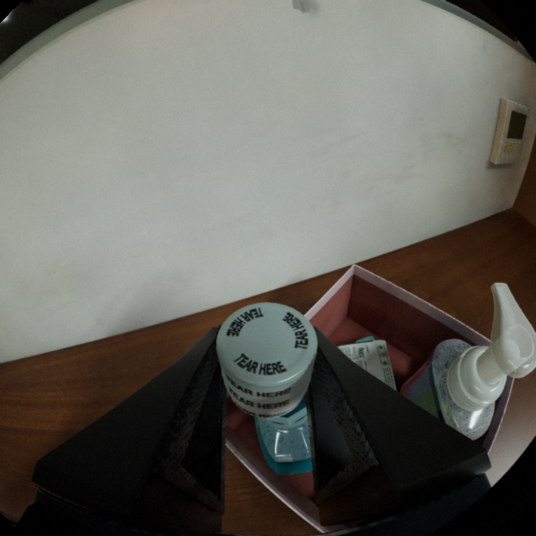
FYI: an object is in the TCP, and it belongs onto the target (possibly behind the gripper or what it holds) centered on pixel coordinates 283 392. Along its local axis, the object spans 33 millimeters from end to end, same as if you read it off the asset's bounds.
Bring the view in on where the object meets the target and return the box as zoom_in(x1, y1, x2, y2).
zoom_in(210, 320, 340, 450)
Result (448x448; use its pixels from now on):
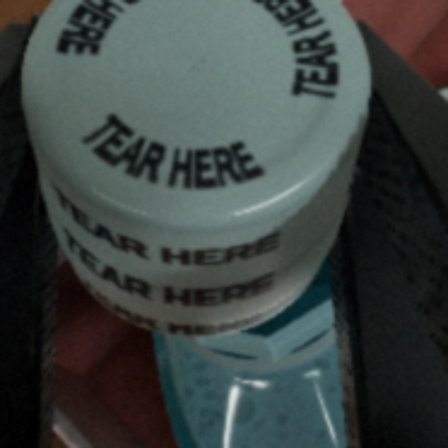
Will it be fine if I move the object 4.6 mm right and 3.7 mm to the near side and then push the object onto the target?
No. Tilt the object's tail end 10° left and 2° to the near side, pivoting on its bottom. Then make that move, and slide it straight on.
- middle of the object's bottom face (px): x=196, y=213
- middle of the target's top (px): x=252, y=249
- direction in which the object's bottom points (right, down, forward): [0.00, 0.77, 0.64]
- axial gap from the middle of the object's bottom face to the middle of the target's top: 10.4 mm
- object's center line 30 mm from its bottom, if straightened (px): x=146, y=105
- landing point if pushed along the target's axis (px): x=208, y=237
